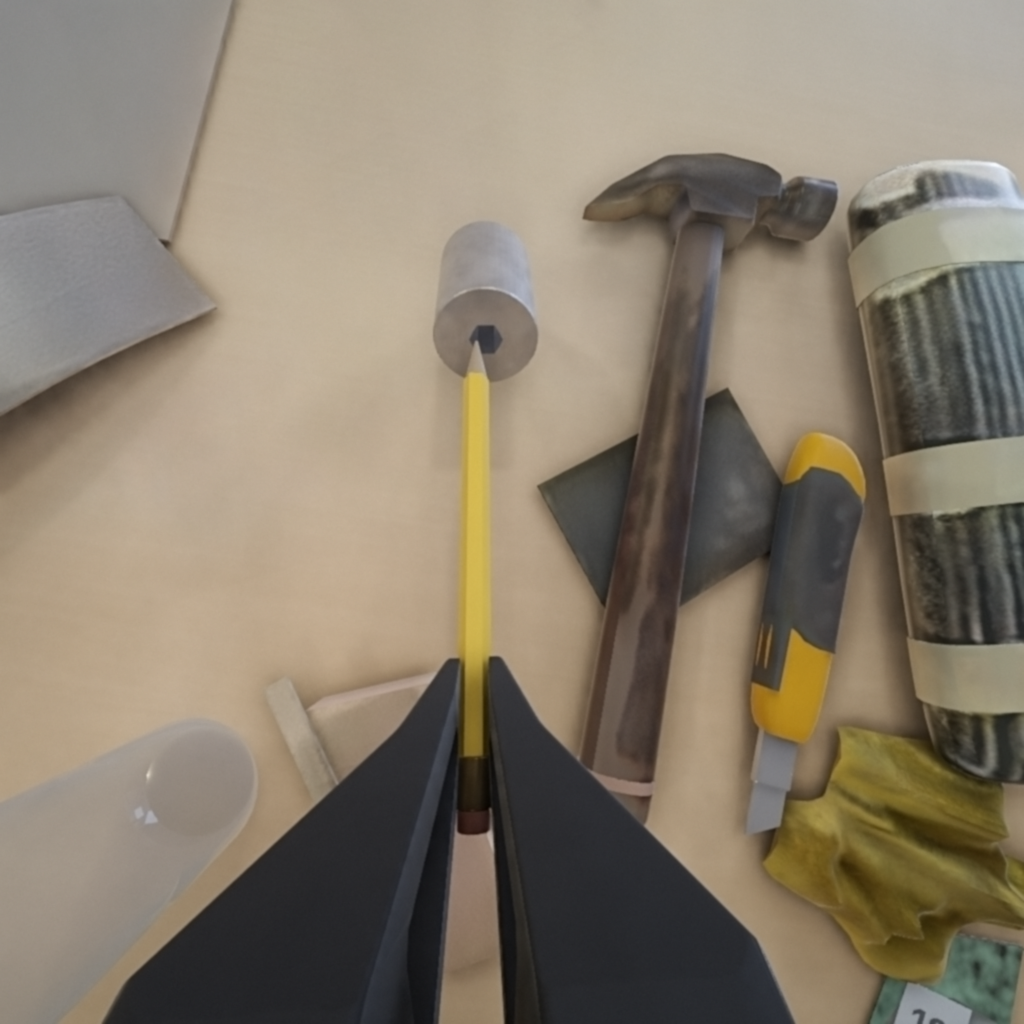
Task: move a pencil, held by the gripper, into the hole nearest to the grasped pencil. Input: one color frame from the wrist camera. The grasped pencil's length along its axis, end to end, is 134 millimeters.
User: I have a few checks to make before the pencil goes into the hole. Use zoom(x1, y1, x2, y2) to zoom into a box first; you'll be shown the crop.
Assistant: zoom(370, 260, 530, 420)
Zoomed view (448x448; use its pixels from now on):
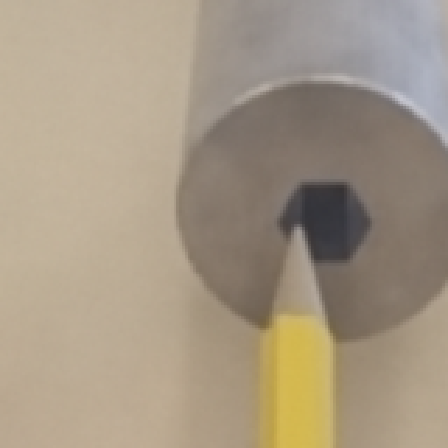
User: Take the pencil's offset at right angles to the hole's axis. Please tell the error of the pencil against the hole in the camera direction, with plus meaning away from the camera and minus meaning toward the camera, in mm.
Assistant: -7.0 mm
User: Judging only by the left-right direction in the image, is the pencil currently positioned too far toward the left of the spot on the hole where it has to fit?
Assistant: Yes
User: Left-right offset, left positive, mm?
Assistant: 3.3 mm
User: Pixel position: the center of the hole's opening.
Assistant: (324, 223)
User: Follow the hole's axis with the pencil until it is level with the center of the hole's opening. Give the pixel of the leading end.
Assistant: (298, 171)
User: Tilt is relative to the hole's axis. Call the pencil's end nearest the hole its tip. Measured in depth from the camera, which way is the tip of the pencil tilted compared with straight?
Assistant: Toward the camera
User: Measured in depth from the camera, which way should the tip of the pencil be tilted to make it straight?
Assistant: Away from the camera
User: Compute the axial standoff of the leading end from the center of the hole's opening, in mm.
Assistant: 12.2
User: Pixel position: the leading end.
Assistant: (298, 228)
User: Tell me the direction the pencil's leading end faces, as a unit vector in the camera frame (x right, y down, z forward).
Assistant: [-0.03, -0.91, 0.41]
